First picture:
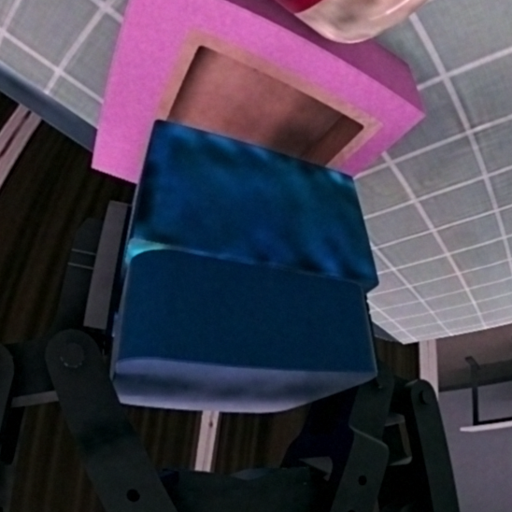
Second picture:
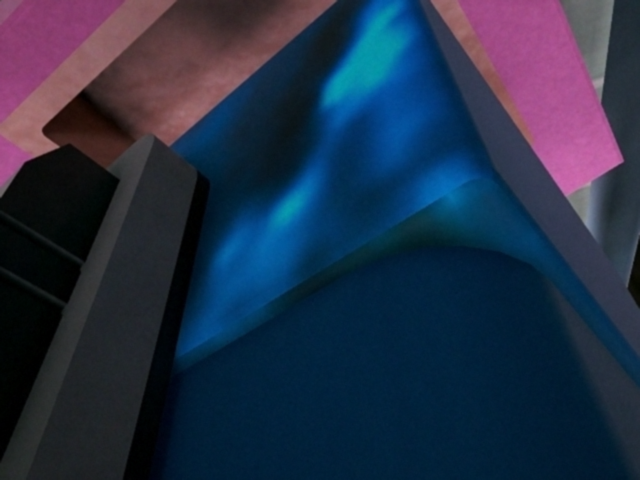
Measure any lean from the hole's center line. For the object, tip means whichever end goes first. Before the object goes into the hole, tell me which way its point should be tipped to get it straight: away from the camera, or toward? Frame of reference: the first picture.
Toward
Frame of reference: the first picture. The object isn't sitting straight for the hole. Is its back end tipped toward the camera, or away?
Toward
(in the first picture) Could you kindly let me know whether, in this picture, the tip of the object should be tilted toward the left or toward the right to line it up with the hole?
The tip should be tilted toward the right.
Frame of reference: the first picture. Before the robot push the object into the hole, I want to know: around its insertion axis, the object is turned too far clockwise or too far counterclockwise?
Too far counterclockwise
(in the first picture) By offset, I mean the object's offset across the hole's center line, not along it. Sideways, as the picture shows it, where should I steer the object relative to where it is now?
Further right
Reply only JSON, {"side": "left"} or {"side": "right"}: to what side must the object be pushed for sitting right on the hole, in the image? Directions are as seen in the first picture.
{"side": "right"}
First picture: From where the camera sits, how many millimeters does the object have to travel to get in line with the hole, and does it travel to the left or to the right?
2.9 mm, to the right
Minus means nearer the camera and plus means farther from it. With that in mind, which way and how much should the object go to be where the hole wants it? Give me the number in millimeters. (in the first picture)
-0.6 mm
